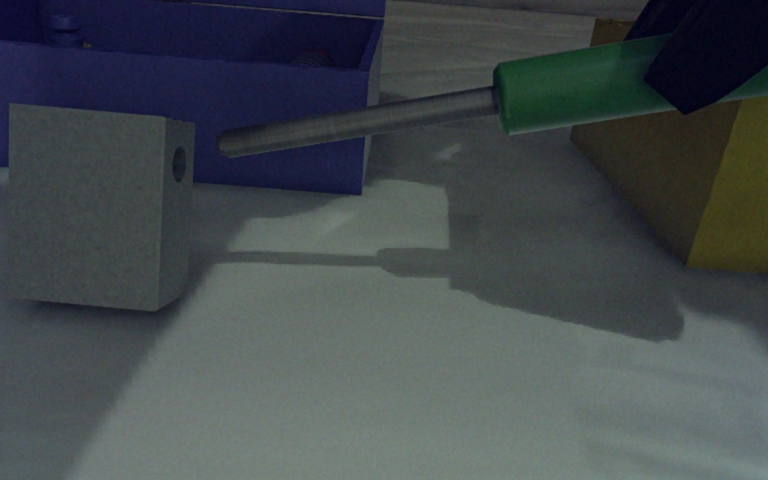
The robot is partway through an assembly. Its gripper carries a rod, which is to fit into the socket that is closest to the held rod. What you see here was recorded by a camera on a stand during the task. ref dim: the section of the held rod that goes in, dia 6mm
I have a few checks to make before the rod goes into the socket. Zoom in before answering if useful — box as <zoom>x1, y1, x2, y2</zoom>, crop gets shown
<zoom>110, 20, 390, 300</zoom>
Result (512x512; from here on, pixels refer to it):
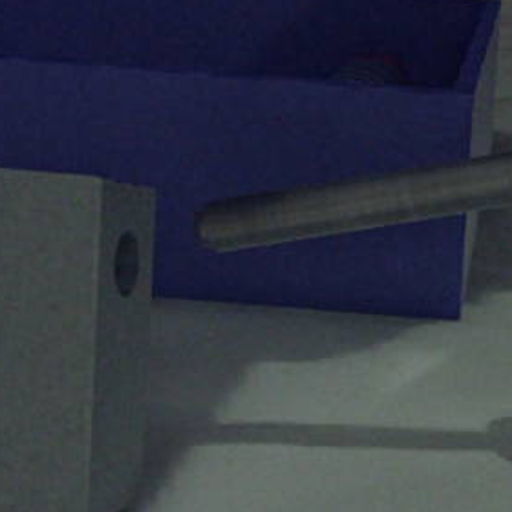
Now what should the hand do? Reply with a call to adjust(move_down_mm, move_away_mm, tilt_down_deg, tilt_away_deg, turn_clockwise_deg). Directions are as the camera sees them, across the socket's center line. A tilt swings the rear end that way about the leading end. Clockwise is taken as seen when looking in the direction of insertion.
adjust(4.9, 2.4, 14, 4, 0)
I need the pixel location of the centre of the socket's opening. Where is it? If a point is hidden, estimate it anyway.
[127, 264]
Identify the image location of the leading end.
[199, 229]
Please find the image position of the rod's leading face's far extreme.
[207, 229]
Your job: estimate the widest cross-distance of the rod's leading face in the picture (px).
46 px
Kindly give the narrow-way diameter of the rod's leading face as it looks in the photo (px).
17 px
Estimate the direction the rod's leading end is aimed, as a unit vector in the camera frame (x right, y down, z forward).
[-0.98, 0.14, 0.12]
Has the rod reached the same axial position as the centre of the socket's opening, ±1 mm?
No
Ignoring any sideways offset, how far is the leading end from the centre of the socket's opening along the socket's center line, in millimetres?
9.3 mm
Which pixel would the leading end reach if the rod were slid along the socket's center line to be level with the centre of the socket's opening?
[121, 222]
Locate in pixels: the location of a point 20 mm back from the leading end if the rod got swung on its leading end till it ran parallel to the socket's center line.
[366, 244]
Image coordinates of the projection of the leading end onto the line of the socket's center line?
[202, 271]
